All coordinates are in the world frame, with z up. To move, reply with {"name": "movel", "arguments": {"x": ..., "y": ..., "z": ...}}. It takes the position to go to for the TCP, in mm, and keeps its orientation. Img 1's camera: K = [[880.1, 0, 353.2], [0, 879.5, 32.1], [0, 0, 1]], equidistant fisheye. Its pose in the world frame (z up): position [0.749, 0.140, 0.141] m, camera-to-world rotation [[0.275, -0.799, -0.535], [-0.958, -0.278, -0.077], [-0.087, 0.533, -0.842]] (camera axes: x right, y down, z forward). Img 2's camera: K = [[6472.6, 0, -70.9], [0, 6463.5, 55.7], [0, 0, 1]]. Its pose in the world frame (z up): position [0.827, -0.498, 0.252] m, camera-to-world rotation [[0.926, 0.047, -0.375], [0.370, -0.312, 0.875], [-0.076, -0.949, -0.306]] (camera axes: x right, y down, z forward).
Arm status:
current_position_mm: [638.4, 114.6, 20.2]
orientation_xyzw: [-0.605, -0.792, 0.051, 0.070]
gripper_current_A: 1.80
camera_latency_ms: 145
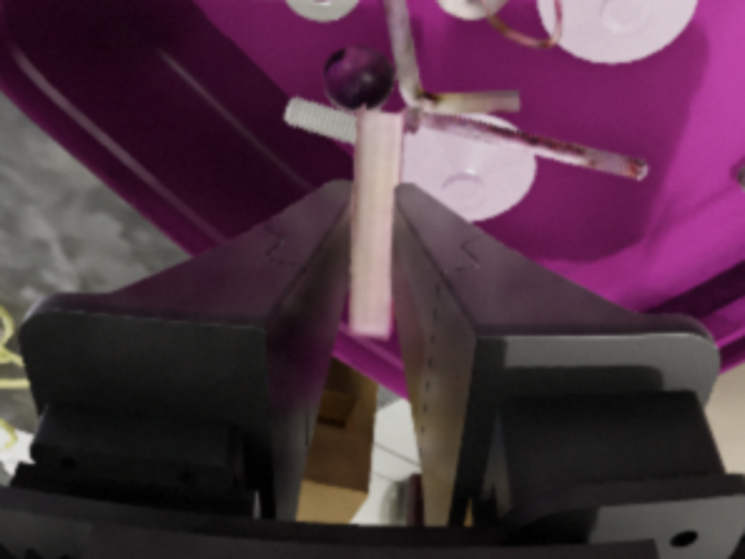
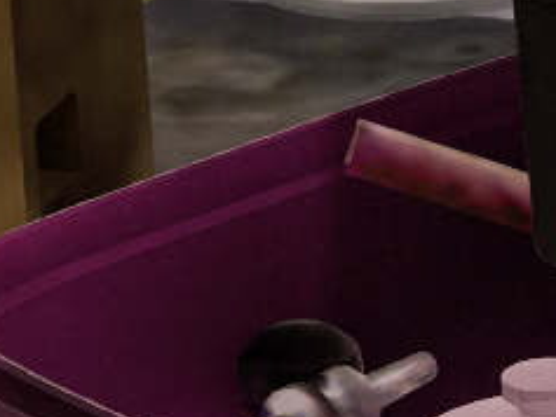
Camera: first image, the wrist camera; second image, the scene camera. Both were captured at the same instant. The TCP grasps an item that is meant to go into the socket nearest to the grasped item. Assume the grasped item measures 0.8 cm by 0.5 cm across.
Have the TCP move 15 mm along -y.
{"name": "movel", "arguments": {"x": 638.4, "y": 99.6, "z": 20.2}}
